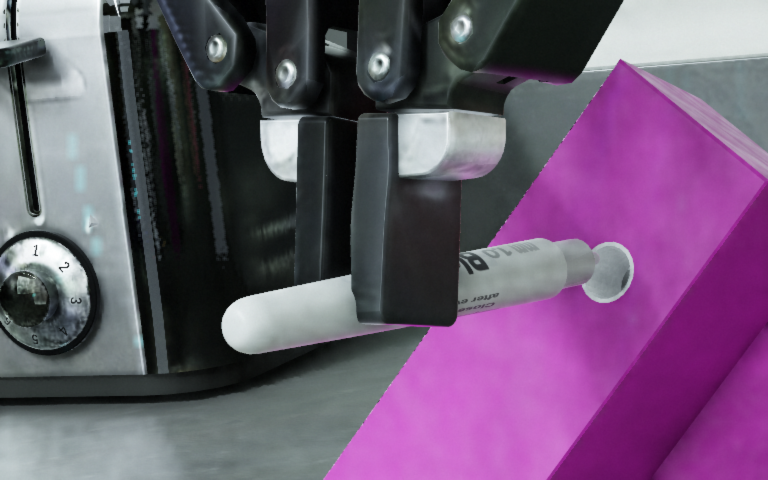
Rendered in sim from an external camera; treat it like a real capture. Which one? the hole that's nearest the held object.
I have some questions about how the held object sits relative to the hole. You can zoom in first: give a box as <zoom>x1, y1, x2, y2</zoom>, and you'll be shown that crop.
<zoom>440, 110, 700, 370</zoom>
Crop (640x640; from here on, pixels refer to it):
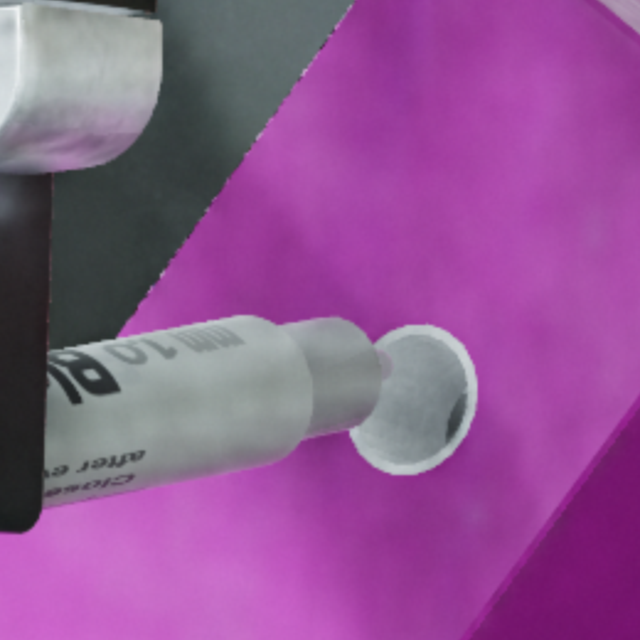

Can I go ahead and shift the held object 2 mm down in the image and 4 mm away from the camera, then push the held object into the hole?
Not yet. Tilt the held object's rear end 18° up in the image, pivoting on its leading end. Then make that move, and guide it straight in.
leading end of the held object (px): x=386, y=364
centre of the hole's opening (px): x=411, y=399
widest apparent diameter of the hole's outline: 132 px
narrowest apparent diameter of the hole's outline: 109 px
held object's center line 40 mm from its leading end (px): x=74, y=423
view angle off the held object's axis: 37°
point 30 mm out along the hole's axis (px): x=210, y=326
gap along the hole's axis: 11 mm
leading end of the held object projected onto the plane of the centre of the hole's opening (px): x=457, y=390
